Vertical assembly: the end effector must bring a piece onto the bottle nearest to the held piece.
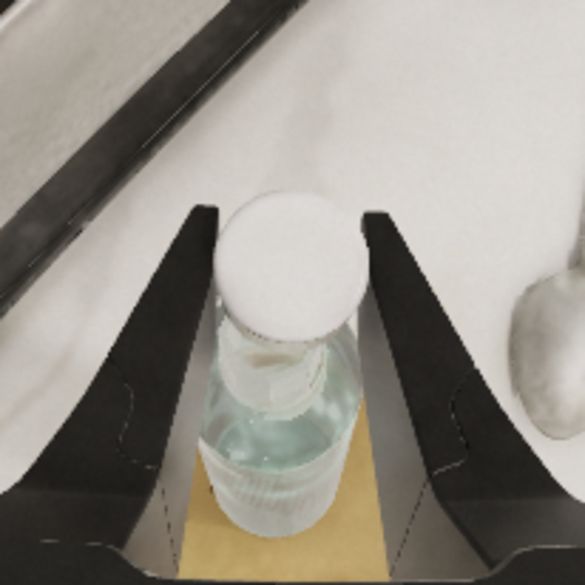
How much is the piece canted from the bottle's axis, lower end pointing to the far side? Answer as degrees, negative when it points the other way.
15
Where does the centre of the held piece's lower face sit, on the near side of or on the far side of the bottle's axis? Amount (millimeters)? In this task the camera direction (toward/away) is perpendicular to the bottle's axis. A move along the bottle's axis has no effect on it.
Far side, 5.0 mm
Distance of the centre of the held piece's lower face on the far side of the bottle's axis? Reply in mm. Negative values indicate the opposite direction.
5.0
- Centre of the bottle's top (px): (270, 332)
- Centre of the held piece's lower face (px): (288, 282)
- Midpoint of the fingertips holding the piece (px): (278, 228)
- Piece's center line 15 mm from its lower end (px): (290, 270)
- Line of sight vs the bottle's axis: 19°
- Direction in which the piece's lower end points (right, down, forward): [-0.09, 0.18, 0.98]
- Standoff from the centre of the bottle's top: 10.4 mm
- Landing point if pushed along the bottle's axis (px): (288, 304)
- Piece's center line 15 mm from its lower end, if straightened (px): (289, 245)
